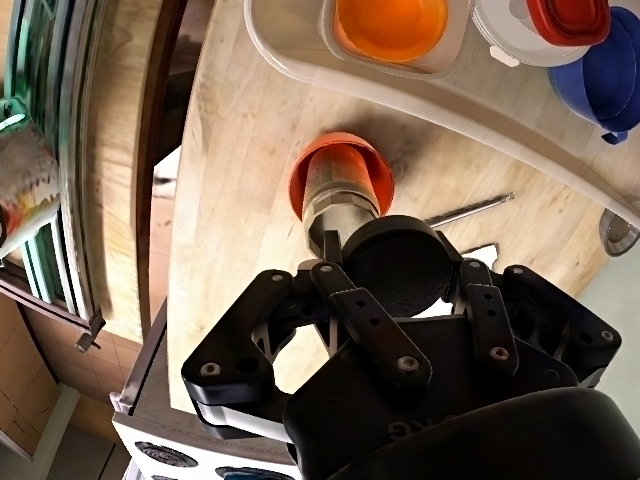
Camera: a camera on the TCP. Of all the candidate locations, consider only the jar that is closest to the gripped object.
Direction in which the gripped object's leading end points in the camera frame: [0.00, -0.48, 0.88]
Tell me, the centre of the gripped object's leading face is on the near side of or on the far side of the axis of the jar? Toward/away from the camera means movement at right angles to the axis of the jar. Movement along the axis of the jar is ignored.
Near side
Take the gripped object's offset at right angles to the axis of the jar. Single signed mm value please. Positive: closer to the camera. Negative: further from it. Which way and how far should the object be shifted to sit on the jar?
-1.8
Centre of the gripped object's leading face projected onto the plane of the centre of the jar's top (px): (380, 226)
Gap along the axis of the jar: 31.7 mm
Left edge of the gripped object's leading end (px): (339, 273)
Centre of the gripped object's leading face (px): (391, 262)
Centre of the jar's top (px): (344, 237)
